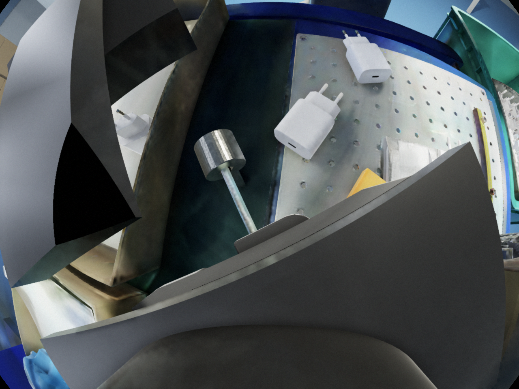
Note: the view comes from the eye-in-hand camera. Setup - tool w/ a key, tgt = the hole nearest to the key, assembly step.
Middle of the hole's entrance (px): [226, 170]
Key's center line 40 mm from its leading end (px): [248, 223]
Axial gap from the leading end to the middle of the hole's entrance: 1 mm
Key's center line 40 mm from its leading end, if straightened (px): [249, 224]
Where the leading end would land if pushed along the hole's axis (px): [223, 167]
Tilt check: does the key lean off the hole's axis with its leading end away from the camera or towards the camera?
Away
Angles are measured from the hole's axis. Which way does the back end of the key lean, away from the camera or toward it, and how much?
Toward the camera, 8 degrees.
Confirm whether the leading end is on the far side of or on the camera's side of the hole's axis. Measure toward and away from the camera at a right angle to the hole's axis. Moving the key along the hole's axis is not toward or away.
Camera's side
